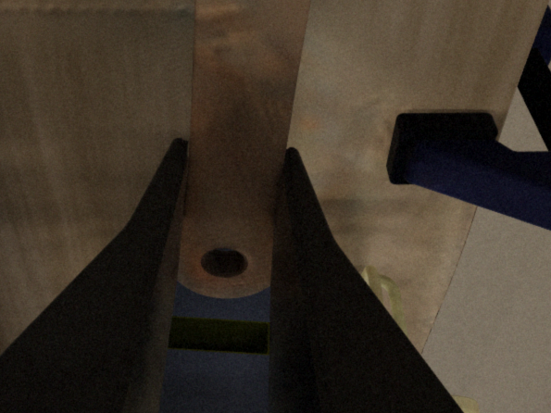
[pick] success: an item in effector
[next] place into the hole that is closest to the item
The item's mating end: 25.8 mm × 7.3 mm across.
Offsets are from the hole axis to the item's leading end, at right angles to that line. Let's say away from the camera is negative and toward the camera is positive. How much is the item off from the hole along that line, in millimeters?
+6 mm

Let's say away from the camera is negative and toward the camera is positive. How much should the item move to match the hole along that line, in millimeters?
-6 mm

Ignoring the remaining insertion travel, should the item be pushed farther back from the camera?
Yes.
